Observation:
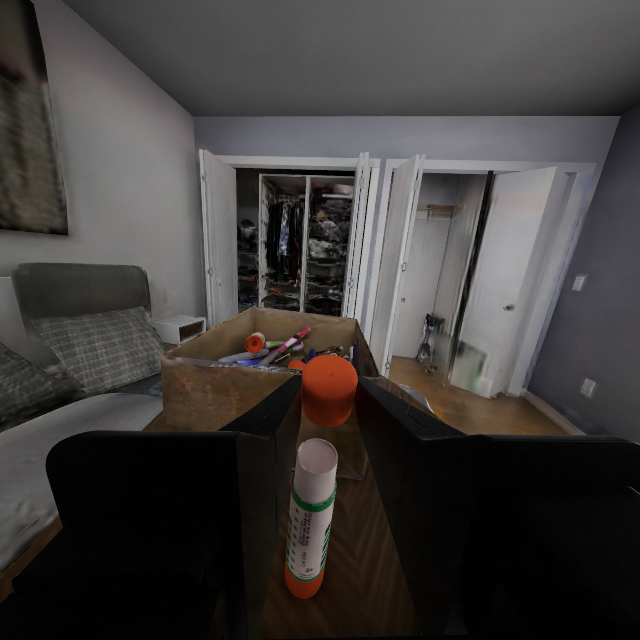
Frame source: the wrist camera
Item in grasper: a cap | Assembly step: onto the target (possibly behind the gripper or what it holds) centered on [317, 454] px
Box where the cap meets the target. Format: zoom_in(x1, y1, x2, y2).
zoom_in(200, 270, 410, 480)
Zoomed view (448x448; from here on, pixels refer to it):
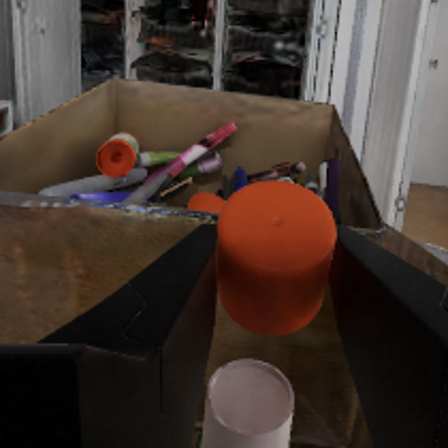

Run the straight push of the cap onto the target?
Not yet. Tilt the cap's tail end 22° to the far side, pivoting on its lower end. Move the cap 2 mm left. Then slide it straight on.

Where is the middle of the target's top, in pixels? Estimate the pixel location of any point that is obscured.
(250, 393)

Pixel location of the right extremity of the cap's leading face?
(324, 290)

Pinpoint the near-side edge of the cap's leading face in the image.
(265, 335)

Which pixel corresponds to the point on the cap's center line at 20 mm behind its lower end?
(276, 230)

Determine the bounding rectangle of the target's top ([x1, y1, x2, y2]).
[206, 358, 294, 435]

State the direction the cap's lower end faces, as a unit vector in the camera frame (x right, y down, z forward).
[-0.04, 0.80, 0.60]

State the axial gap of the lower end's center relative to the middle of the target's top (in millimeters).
33 mm

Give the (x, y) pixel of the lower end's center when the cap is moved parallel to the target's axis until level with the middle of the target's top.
(257, 393)

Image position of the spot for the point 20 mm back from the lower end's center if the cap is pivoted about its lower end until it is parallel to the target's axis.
(279, 208)

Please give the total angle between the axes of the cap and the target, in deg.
22°
